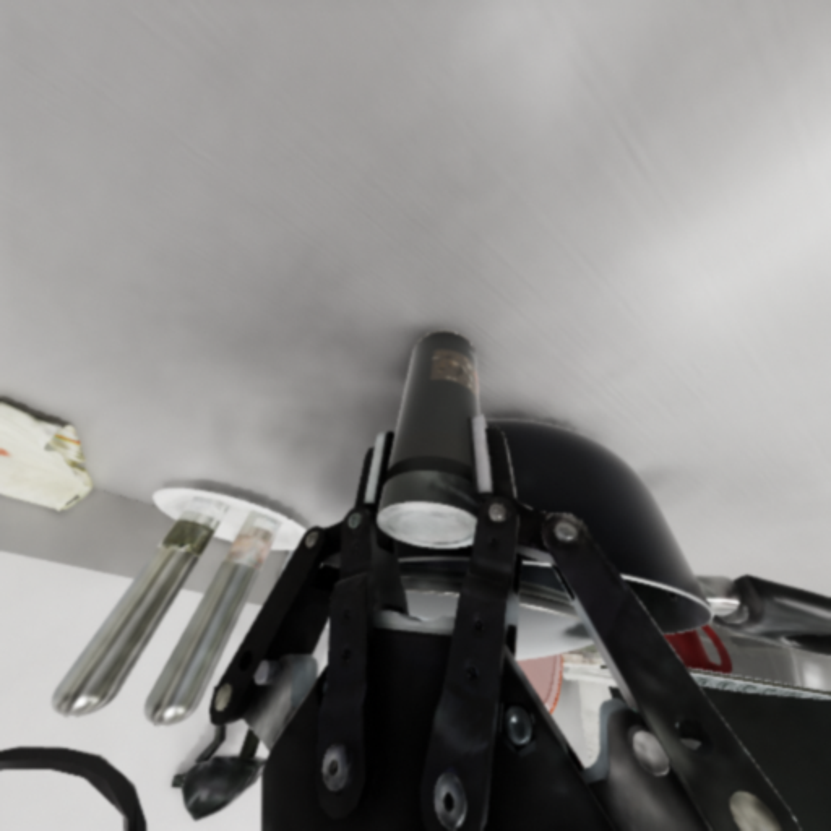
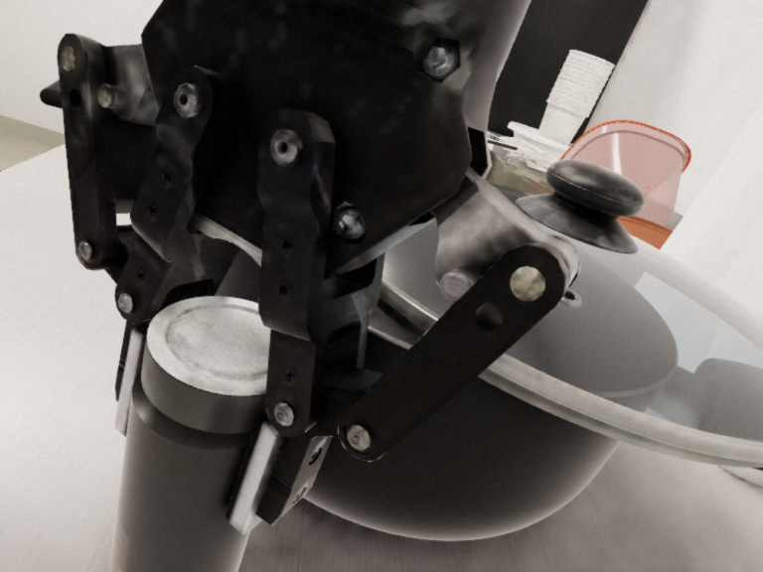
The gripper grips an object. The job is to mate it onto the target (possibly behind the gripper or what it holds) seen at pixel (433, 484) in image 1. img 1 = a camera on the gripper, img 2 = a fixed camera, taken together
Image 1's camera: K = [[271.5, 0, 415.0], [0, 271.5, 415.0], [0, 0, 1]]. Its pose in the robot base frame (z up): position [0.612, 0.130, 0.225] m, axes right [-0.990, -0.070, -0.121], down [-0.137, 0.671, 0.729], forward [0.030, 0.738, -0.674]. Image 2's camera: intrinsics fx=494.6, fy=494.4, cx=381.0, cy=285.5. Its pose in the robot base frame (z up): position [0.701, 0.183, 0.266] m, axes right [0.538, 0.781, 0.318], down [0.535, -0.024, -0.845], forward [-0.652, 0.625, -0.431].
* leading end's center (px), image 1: (432,497)
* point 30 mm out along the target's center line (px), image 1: (426,563)
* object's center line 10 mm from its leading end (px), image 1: (429,522)
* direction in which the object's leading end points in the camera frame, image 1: [0.12, -0.73, 0.68]
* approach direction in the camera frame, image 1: [0.12, -0.73, 0.67]
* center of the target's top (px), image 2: (214,392)
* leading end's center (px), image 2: (225,376)
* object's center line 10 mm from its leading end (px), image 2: (231,347)
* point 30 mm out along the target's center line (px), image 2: (235,300)
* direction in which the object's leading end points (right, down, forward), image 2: [-0.32, 0.84, 0.43]
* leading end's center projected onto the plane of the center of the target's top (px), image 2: (221,391)
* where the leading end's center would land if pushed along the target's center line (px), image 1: (433,486)
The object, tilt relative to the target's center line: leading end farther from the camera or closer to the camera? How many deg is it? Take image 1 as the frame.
0.2 deg farther
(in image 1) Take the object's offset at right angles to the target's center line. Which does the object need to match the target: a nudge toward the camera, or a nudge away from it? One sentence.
It needs a nudge toward the camera.
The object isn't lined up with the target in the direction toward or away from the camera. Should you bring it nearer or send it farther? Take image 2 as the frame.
Nearer
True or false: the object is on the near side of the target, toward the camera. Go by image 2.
False
